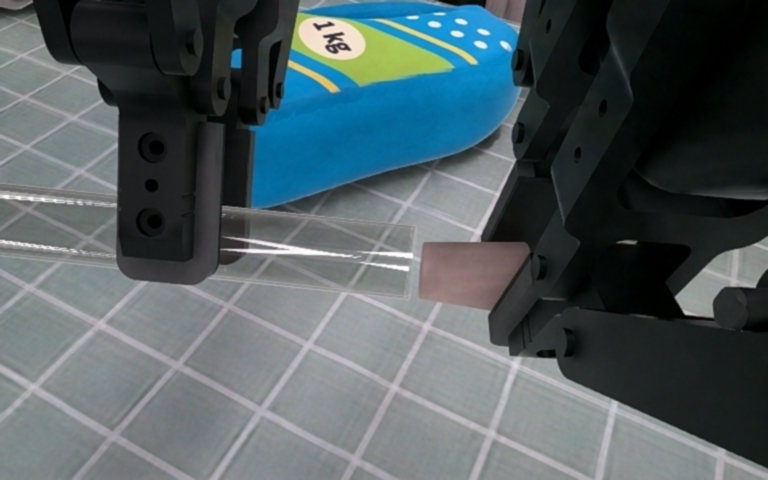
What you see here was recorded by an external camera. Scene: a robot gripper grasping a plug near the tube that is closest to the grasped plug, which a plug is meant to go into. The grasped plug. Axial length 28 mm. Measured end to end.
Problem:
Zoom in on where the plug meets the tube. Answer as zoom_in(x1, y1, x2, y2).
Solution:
zoom_in(360, 200, 520, 360)
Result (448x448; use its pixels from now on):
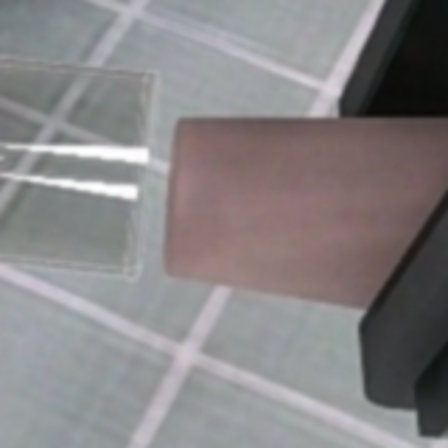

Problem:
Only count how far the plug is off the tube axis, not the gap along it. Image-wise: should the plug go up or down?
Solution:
Up

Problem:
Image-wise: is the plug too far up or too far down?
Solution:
Too far down

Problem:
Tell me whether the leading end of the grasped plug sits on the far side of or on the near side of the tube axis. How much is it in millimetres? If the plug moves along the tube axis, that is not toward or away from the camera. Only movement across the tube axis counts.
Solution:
Unclear from this view: probably between 1.0 mm to the near side and 29.0 mm to the far side. I'd look again from closer, or from another side.

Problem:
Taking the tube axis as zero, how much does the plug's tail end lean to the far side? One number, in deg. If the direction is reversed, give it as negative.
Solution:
0

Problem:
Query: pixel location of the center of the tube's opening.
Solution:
x=148, y=176

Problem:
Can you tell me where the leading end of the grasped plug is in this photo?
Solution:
x=169, y=196

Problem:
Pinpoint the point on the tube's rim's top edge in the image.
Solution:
x=157, y=84

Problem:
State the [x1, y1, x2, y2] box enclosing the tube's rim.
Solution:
[138, 84, 158, 267]

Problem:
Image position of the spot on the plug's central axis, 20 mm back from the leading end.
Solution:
x=378, y=214

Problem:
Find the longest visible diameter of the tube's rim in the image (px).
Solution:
184 px

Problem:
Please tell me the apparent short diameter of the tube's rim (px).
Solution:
6 px

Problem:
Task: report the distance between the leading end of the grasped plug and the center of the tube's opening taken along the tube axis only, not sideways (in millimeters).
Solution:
2.5 mm

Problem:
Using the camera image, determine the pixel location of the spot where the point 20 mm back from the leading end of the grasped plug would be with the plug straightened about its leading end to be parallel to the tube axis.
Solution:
x=377, y=218

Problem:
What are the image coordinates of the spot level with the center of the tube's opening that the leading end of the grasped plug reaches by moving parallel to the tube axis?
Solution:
x=143, y=193

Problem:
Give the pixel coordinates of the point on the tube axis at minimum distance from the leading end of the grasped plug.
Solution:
x=175, y=178
